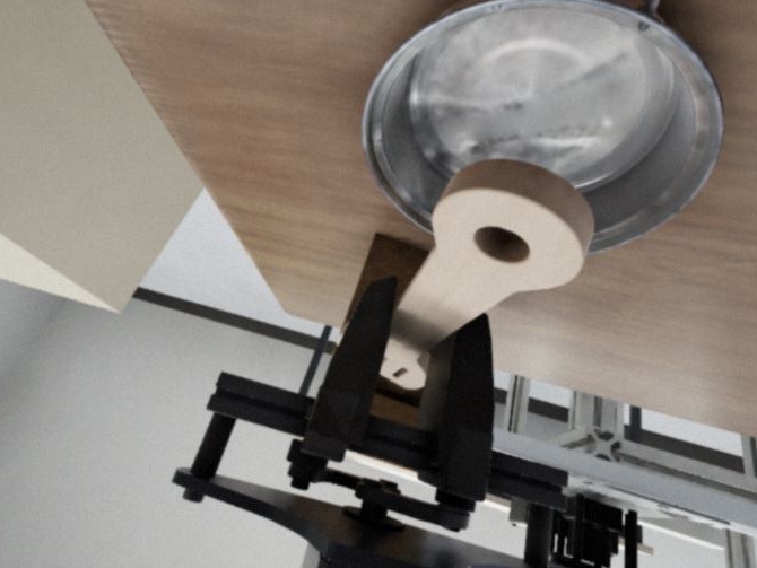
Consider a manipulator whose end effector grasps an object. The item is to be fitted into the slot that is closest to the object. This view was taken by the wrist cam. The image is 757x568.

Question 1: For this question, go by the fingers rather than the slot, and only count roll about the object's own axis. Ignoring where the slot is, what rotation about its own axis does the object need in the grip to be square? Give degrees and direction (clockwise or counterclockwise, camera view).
13° counterclockwise

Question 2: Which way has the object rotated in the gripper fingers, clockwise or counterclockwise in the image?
Clockwise

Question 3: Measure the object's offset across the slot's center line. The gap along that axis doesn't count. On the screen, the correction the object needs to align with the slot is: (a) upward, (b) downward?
(b) downward

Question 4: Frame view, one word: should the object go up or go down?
down

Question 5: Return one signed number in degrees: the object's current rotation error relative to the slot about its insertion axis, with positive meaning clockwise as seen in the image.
11

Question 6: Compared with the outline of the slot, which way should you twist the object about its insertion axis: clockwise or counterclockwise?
Twist it counterclockwise.

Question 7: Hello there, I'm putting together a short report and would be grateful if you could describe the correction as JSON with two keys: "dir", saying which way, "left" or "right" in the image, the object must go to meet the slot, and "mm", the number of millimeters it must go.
{"dir": "right", "mm": 7}

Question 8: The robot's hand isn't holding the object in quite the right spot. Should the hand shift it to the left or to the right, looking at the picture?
It should shift it to the right.

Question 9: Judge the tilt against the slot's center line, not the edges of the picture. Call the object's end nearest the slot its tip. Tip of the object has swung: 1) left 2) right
2

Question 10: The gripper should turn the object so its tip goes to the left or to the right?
So the tip goes to the left.

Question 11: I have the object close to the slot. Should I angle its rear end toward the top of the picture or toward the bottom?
Top

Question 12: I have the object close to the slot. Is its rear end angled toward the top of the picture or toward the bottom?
Bottom
